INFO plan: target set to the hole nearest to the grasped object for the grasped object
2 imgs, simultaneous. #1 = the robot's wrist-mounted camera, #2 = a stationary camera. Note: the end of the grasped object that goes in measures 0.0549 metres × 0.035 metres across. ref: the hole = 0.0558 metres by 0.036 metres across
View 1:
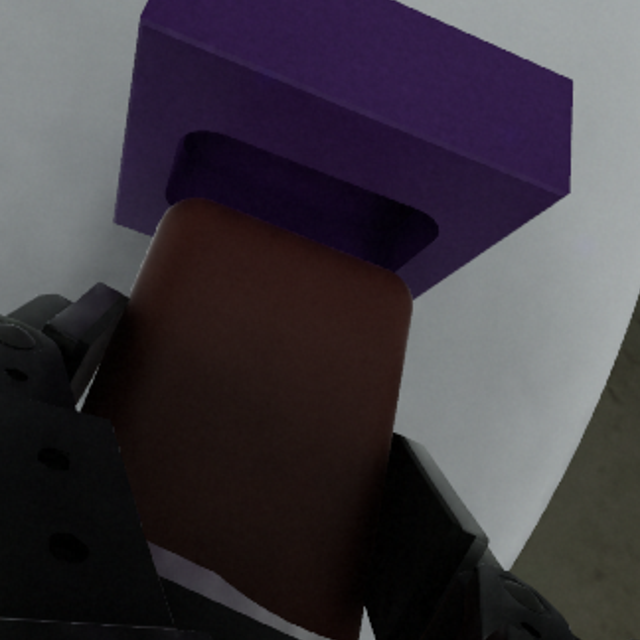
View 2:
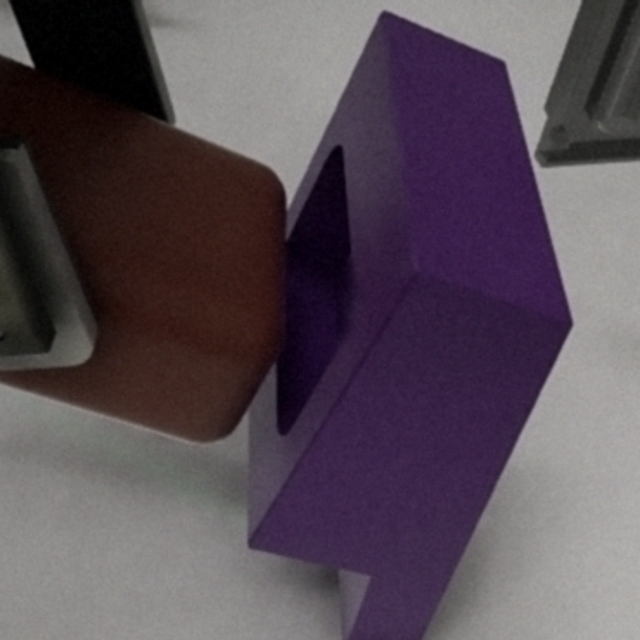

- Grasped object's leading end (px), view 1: (283, 258)
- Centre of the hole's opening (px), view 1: (295, 215)
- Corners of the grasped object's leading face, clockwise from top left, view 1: (192, 185), (409, 271), (355, 316), (171, 247)
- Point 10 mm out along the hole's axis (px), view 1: (285, 255)
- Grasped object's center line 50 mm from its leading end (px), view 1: (217, 486)
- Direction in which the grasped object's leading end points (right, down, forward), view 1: [0.24, -0.84, 0.49]
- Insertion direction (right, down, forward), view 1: [0.23, -0.86, 0.45]
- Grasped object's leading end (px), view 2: (262, 313)
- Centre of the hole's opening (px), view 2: (309, 288)
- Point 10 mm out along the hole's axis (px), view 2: (261, 272)
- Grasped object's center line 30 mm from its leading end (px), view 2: (115, 260)
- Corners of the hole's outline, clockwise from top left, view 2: (341, 127), (356, 317), (277, 453), (274, 265)
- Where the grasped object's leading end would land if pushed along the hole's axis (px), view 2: (293, 323)
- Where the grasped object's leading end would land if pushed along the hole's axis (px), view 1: (289, 233)

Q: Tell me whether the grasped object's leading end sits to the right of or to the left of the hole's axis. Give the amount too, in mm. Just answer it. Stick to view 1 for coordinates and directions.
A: Left, 0.2 mm

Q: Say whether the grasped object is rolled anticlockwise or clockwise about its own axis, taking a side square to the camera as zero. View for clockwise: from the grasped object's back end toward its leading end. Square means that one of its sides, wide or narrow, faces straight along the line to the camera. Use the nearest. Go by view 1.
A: Clockwise

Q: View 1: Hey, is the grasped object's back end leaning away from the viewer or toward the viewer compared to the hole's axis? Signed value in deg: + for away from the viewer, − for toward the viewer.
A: -2

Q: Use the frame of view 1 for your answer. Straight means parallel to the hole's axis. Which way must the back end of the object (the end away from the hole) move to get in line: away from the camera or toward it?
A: Away from the camera

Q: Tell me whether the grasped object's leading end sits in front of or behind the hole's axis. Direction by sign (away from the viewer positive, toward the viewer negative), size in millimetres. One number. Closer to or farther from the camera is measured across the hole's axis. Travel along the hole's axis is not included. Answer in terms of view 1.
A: 8.4

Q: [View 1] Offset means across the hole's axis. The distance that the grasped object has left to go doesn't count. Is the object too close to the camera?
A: No.
